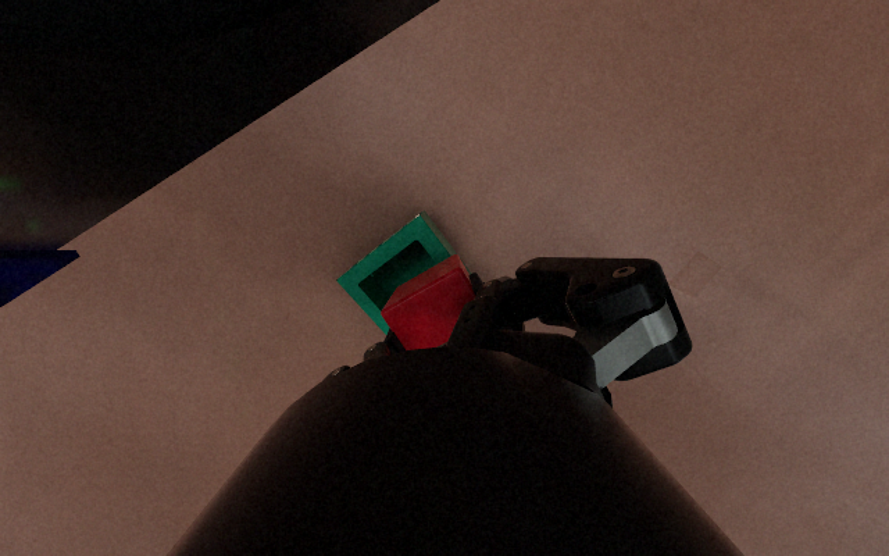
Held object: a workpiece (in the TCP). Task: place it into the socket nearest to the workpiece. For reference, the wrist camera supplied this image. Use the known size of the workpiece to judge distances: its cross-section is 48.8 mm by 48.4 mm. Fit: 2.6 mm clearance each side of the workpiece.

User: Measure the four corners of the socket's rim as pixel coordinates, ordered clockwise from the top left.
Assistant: (356,284), (417,238), (463,298), (405,338)
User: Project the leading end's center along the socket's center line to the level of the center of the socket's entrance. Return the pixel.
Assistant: (443,297)
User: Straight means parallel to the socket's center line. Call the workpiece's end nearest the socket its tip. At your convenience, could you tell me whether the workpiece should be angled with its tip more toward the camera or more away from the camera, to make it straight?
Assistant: Toward
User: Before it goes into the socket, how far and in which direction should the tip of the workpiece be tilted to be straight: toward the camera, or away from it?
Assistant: 5° toward the camera
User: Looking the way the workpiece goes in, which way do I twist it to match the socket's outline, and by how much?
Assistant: Counterclockwise, 6°
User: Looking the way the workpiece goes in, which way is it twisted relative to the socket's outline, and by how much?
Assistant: Clockwise, 6°
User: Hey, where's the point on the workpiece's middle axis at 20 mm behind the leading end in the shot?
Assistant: (443,309)
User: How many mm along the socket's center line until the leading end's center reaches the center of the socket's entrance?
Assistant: Hard to tell from this far: roughly 0 to 13 mm. A closer look would help.
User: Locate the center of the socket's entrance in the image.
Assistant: (410,291)
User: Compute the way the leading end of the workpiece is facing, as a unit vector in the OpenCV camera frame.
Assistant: [0.01, -0.23, 0.97]
